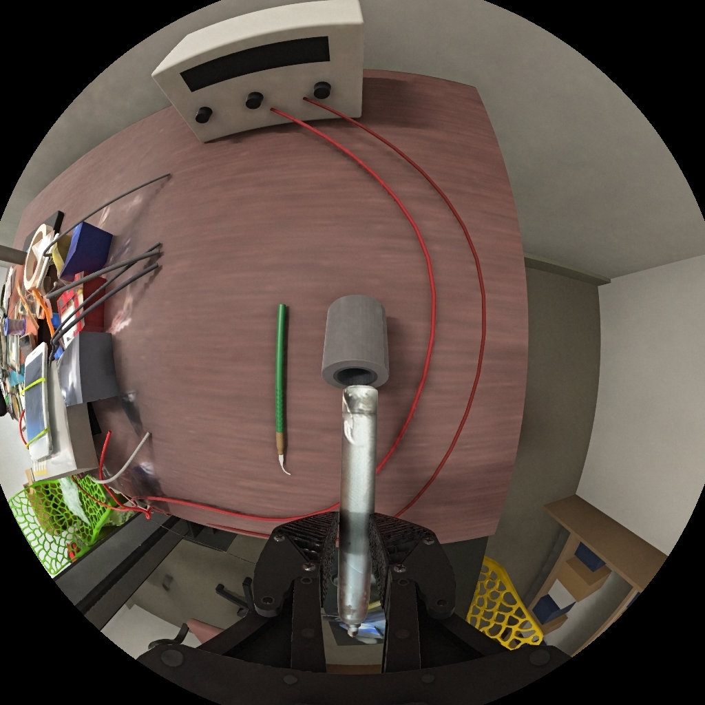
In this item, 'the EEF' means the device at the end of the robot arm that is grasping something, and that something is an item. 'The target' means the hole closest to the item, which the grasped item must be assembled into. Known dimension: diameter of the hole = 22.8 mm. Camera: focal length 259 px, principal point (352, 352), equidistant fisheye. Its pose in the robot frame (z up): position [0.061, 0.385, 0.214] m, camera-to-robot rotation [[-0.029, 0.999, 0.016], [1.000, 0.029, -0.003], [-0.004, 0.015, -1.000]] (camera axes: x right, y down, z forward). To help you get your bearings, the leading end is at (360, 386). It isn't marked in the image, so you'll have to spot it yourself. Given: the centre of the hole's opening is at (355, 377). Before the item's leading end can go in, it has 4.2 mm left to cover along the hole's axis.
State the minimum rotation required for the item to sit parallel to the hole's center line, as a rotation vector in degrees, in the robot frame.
[0, -17, 0]
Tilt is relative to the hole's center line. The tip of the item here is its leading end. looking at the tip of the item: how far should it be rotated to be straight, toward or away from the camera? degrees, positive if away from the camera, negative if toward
+17°
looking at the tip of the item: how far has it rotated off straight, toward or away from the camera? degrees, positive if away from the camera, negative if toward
-17°
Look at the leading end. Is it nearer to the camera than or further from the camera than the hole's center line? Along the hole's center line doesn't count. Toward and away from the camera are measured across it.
further
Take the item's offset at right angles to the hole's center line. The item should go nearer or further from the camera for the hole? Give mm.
Nearer, 5.2 mm.
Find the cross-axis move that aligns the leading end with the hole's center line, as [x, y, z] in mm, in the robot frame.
[-2.8, -3.5, 4.3]
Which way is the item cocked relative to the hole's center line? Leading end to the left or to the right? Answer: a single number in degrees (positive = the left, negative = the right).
0
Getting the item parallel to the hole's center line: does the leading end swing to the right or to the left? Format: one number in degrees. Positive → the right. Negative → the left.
0
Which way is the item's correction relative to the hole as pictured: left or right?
Left
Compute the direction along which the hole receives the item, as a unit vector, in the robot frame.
[-0.84, 0.00, -0.54]
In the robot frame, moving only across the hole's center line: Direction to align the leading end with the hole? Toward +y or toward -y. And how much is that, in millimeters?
-y, 3.5 mm
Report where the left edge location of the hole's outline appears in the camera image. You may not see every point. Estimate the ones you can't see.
(336, 376)
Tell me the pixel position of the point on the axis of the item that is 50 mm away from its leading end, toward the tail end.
(358, 467)
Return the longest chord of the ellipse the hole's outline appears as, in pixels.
37 px
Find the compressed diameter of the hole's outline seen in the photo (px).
17 px
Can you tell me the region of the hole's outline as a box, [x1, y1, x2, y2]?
[336, 368, 374, 385]
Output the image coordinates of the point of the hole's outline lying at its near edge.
(355, 368)
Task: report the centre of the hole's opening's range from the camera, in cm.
15.8 cm
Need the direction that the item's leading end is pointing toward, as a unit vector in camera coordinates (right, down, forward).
[0.03, -0.96, 0.27]
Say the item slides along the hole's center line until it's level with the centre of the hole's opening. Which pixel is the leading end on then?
(360, 380)
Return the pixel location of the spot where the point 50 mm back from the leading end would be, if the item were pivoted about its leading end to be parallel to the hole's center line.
(359, 468)
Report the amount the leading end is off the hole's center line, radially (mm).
6.2 mm
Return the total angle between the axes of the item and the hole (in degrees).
17°
